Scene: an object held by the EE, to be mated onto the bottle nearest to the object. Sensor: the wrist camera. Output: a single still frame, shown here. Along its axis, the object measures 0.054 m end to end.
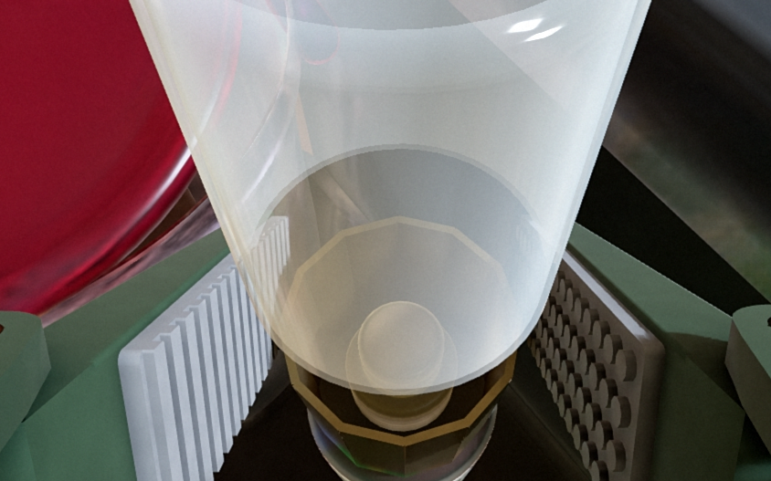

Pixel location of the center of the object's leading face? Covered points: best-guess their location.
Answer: (400, 254)

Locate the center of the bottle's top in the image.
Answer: (401, 322)

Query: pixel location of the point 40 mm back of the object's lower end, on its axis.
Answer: (395, 27)

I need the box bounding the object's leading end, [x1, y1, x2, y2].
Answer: [247, 145, 551, 395]

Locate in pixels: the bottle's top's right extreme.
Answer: (521, 321)

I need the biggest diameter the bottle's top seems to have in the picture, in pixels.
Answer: 240 px

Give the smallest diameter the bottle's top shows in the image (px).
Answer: 225 px

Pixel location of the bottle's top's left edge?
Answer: (279, 324)

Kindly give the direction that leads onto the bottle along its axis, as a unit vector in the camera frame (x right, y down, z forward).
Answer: [-0.03, 0.39, 0.92]

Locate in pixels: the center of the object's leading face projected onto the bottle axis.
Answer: (400, 297)

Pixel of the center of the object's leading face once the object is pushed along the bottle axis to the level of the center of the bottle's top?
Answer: (400, 283)

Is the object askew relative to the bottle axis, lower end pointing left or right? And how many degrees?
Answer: 0 degrees

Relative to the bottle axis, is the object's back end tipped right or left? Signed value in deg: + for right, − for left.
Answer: 0

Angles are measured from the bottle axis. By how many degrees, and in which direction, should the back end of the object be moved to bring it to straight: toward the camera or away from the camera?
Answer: 8°, toward the camera

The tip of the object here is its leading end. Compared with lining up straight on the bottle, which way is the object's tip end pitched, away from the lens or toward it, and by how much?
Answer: Toward the lens, 8°

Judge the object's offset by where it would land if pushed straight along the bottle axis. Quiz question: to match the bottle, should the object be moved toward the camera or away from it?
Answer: Toward it

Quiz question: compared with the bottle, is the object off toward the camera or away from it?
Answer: Away from it
